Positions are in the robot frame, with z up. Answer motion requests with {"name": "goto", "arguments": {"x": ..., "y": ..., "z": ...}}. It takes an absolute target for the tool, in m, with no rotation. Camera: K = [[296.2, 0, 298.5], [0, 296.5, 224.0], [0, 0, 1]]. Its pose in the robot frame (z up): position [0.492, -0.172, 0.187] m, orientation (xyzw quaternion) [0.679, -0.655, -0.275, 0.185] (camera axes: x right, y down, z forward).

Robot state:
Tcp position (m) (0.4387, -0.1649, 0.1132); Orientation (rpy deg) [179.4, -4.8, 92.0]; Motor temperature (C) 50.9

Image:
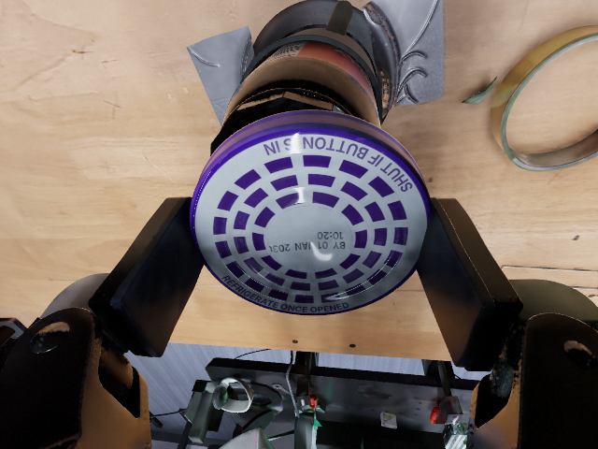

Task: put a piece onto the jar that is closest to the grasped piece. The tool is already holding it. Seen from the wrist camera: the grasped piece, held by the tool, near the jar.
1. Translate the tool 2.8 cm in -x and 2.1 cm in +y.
{"name": "goto", "arguments": {"x": 0.4107, "y": -0.1439, "z": 0.1132}}
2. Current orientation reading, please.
[179.4, -4.8, 92.0]
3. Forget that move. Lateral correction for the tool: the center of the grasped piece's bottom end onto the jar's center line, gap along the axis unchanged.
{"name": "goto", "arguments": {"x": 0.4382, "y": -0.1548, "z": 0.1132}}
